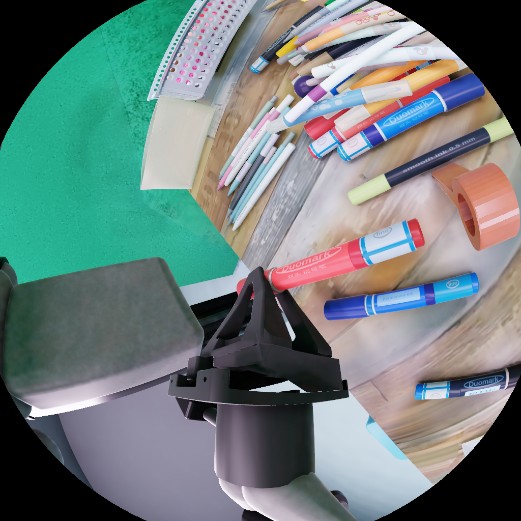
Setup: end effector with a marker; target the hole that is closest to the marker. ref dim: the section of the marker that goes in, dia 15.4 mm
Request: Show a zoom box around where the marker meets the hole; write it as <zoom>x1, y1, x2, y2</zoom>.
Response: <zoom>301, 130, 521, 350</zoom>
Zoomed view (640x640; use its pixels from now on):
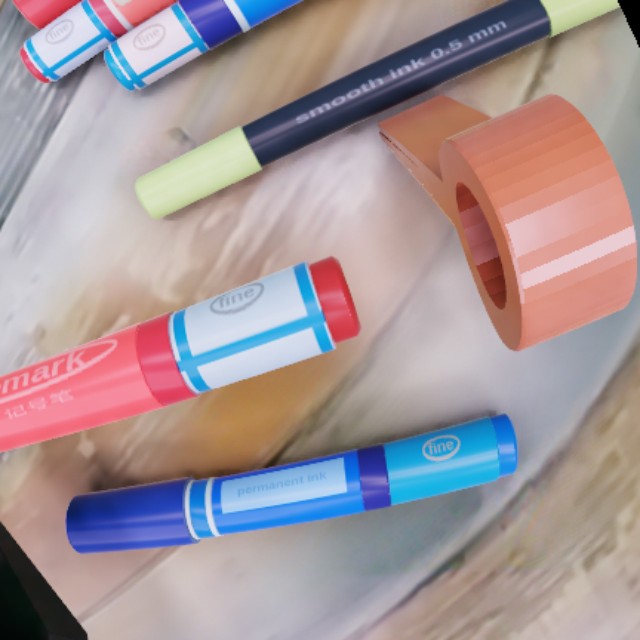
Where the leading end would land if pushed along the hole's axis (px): (476, 244)
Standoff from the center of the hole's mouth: 25.1 mm
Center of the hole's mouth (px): (481, 245)
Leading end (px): (350, 293)
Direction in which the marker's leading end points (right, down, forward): [0.62, -0.28, -0.73]
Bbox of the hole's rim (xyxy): [456, 182, 506, 309]
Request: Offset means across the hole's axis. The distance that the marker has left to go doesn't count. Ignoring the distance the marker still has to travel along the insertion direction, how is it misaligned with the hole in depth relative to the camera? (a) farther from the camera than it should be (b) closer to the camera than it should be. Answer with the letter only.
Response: a
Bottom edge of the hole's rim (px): (501, 310)
